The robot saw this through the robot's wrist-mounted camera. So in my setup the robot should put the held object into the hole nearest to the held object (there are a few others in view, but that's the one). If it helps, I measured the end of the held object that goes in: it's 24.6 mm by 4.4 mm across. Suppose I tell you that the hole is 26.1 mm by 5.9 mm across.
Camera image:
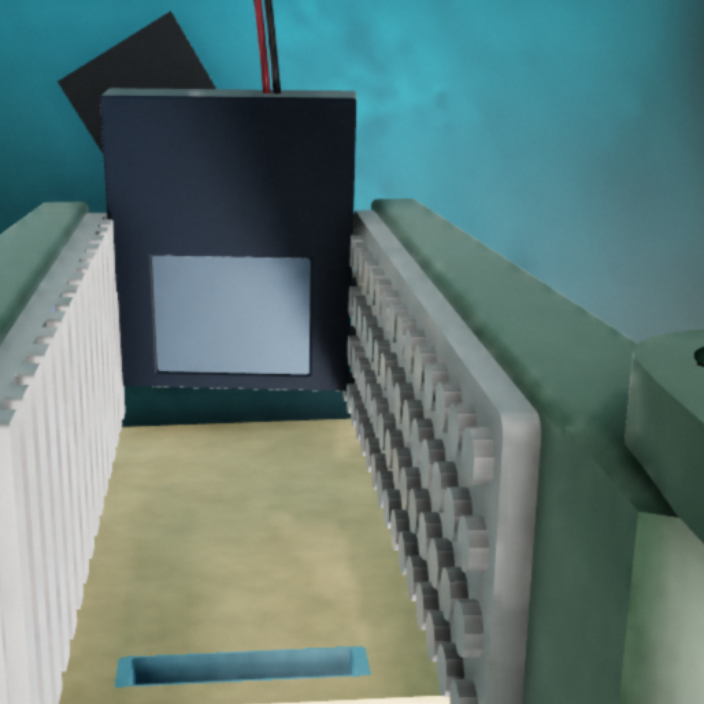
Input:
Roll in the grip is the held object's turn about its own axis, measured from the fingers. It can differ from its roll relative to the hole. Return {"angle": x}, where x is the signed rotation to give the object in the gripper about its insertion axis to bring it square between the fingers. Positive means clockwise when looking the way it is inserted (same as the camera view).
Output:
{"angle": -6}

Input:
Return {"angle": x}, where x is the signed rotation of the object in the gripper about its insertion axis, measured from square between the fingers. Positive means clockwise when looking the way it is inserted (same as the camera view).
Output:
{"angle": 6}

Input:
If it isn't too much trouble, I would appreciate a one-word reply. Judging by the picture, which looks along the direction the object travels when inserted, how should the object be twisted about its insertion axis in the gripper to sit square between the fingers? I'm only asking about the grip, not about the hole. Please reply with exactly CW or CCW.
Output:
CCW

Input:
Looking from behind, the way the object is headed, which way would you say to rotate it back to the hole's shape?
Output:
Counterclockwise.

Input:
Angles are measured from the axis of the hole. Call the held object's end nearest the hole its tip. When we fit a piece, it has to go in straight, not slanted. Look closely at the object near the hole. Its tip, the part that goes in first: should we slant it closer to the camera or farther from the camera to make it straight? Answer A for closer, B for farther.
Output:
A

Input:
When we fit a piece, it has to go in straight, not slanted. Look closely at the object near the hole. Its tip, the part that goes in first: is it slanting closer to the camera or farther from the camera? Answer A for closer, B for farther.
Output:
B
